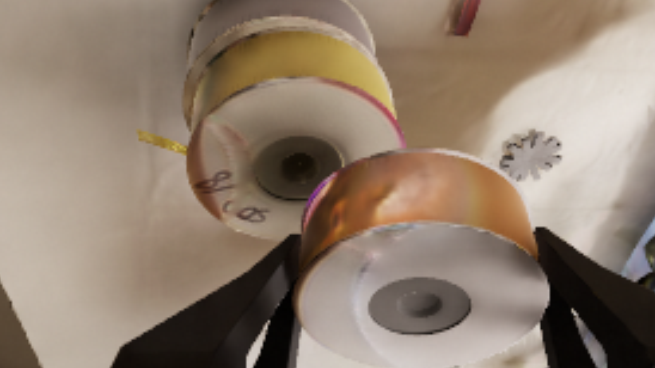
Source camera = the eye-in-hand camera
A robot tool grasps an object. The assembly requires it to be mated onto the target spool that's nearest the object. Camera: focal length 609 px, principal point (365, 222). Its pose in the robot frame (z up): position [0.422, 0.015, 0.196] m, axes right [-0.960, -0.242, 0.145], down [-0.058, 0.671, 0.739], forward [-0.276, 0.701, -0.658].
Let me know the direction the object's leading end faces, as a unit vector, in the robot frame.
[-0.15, -0.04, -0.99]

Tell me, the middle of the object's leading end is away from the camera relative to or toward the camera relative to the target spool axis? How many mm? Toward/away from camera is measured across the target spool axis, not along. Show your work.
Leading end at (415, 234), target spool at (299, 170)
Gap along the axis ≈ 25.6 mm
Pushed straight on, it lands at (399, 175)
Its miss has a component of 23.9 px away from the camera
Scale that way ≈ 2.24 px/mm
Offset = 23.9 / 2.24 = 10.7 mm
Answer: Away, 10.7 mm

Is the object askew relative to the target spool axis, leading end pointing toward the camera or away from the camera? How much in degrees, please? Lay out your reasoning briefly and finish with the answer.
If it were straight, the object would be seen about 51° from end-on
It's seen about 49° from end-on
Its rear end leans 51 - 49 = 2° toward the camera, so its leading end points away from the camera
Answer: Away, 2°

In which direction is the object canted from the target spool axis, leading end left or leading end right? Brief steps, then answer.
Leading end at (415, 234)
20 mm back along its center line: (418, 288)
If it were straight, that would be at (429, 288)
The difference has a component of 11.3 px left
At about 3.58 px/mm, that's 11.3 / 3.58 = 3.2 mm
Its rear end leans asin(3.2 / 20) = 9° that way, so its leading end points right
Answer: Right

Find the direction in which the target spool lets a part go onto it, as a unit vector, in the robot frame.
[0.00, 0.00, -1.00]

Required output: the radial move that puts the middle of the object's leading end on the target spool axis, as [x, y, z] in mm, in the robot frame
[33.1, 1.2, 0.0]
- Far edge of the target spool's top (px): (318, 239)
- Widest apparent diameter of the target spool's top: 221 px
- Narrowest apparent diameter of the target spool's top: 163 px
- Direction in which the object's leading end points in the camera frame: [0.01, -0.74, 0.67]
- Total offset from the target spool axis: 33.1 mm
